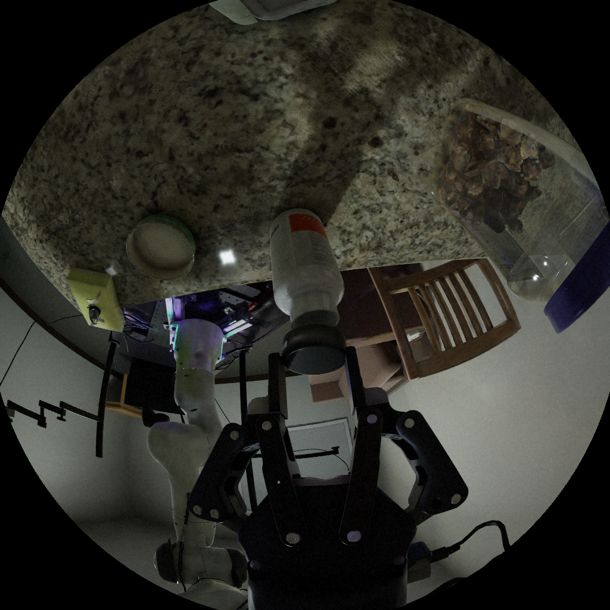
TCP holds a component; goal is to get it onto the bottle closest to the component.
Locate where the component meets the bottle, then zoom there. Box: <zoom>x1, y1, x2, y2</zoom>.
<zoom>270, 280, 370, 380</zoom>
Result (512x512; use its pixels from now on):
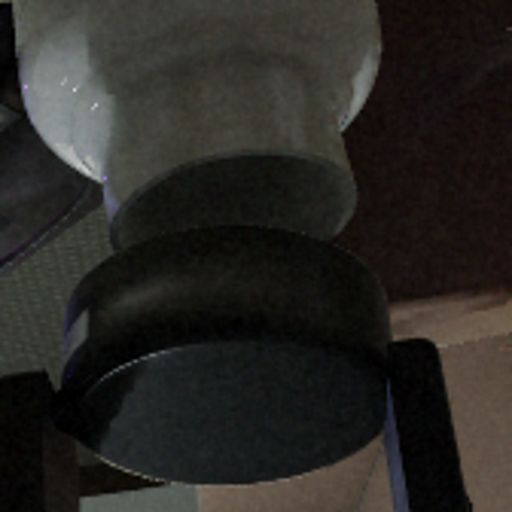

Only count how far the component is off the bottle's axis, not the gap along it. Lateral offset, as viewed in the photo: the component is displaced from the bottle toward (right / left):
Left

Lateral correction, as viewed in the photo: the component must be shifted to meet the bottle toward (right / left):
Right

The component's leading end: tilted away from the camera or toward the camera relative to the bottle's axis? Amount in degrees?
Away, 8 degrees

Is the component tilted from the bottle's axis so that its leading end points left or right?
Right

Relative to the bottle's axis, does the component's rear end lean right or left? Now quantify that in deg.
Left, 7 degrees

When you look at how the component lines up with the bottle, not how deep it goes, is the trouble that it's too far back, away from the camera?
Yes
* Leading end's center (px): [226, 321]
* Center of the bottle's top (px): [234, 221]
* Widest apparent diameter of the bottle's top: 252 px
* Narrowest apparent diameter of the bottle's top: 127 px
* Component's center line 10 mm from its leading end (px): [229, 391]
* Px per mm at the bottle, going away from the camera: 4.0
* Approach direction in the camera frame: [-0.15, -0.80, 0.58]
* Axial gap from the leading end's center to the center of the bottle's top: 1.1 cm
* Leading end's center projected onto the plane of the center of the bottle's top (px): [212, 245]
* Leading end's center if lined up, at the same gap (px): [250, 299]
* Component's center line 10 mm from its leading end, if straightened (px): [240, 394]
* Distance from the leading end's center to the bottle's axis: 0.6 cm
